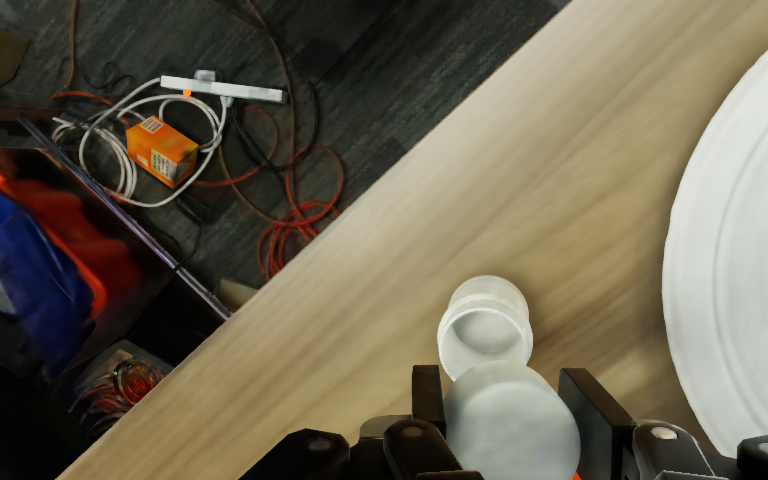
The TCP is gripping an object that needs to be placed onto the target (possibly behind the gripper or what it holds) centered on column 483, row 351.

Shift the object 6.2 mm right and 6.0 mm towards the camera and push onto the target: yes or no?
No. That move goes the wrong way. Tilt the object's rear end 11° left and 6° away from the camera, pivoting on its leading end. Shift the object 6.2 mm left and 6.0 mm towards the camera. Then push it straight on.
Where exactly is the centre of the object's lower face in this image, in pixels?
[499, 419]
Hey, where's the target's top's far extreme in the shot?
[480, 393]
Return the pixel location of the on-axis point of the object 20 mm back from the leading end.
[515, 449]
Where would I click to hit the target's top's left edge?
[438, 347]
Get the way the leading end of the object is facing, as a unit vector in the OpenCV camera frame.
[0.01, -0.05, 1.00]
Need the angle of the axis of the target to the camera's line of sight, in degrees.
19°
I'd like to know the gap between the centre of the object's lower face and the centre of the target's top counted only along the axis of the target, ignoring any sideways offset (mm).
37.4 mm
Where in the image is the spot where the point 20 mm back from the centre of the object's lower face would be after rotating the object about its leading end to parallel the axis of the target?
[499, 456]
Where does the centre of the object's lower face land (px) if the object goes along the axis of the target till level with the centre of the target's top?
[500, 370]
